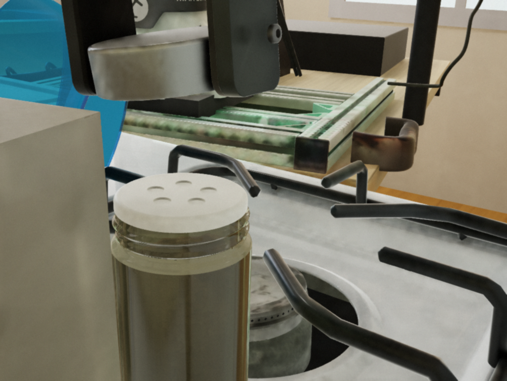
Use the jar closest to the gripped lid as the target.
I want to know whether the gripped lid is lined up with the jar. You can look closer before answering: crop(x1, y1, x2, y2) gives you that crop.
crop(70, 0, 360, 290)
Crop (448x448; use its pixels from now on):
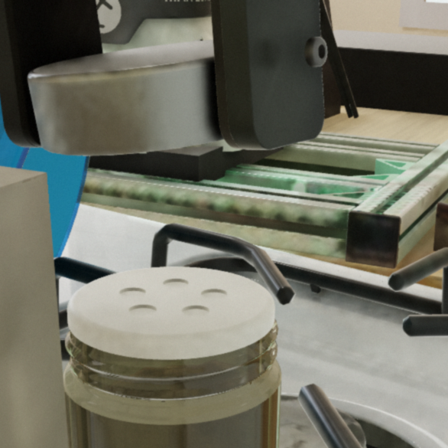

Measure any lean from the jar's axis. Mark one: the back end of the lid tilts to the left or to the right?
left

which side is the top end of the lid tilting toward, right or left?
left

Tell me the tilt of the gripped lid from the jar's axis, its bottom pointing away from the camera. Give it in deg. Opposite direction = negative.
-1

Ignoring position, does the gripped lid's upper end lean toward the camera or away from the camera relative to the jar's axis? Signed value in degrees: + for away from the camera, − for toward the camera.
1

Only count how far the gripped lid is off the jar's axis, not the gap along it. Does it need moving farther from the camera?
No.

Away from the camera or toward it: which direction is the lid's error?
Away from the camera.

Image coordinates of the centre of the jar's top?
(172, 297)

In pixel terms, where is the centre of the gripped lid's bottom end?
(165, 128)

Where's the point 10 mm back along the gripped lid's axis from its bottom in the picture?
(157, 72)

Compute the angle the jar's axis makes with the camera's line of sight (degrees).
70

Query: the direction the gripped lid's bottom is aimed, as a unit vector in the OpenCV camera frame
[0.11, 0.93, 0.34]

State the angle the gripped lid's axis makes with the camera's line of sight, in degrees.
81

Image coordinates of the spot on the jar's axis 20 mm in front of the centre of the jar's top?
(171, 195)

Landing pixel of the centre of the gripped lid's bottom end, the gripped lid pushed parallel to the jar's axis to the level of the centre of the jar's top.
(168, 293)

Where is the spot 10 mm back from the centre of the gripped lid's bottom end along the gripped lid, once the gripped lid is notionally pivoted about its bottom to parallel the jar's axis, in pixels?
(165, 72)

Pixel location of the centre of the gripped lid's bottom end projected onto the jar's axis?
(170, 130)

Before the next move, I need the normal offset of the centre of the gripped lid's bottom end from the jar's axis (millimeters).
2.4
